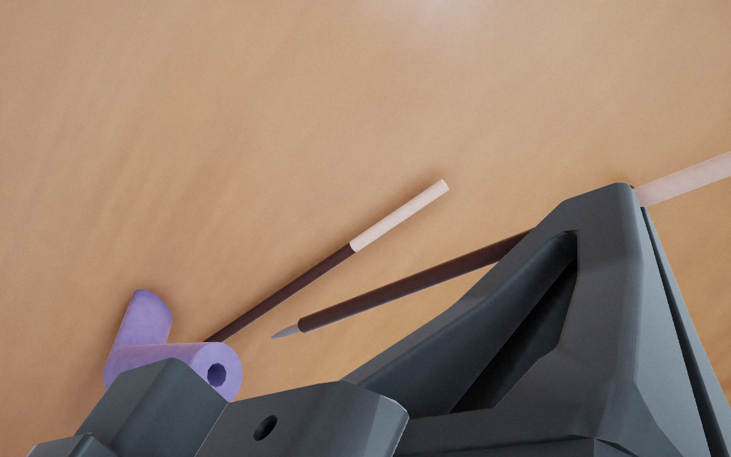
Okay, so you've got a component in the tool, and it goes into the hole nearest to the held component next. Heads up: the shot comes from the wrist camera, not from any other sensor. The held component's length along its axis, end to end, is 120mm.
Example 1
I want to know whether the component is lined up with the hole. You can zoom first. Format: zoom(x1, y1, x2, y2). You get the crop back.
zoom(190, 220, 370, 400)
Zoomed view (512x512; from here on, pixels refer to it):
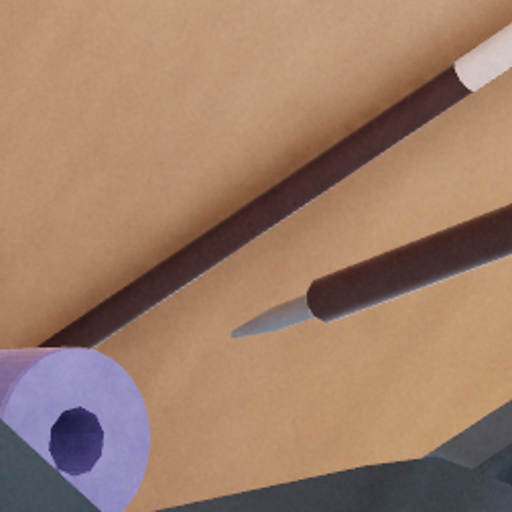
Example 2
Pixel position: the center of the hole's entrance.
(76, 441)
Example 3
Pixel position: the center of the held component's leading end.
(230, 336)
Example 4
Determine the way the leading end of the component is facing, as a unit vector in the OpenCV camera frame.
[-0.73, 0.33, 0.59]
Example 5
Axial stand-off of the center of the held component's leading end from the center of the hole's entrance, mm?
18 mm
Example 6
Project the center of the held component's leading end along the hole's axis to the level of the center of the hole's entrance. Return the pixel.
(107, 341)
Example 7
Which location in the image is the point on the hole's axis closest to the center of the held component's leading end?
(199, 441)
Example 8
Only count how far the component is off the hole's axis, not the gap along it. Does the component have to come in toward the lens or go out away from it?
in
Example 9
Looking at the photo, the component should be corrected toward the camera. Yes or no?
Yes
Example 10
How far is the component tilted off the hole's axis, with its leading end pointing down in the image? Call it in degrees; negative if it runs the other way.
13
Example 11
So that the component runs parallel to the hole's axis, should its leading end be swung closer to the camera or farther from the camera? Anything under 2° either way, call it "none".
farther
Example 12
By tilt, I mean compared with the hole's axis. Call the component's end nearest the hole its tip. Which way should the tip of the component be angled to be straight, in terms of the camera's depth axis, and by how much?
Away from the camera, 3°
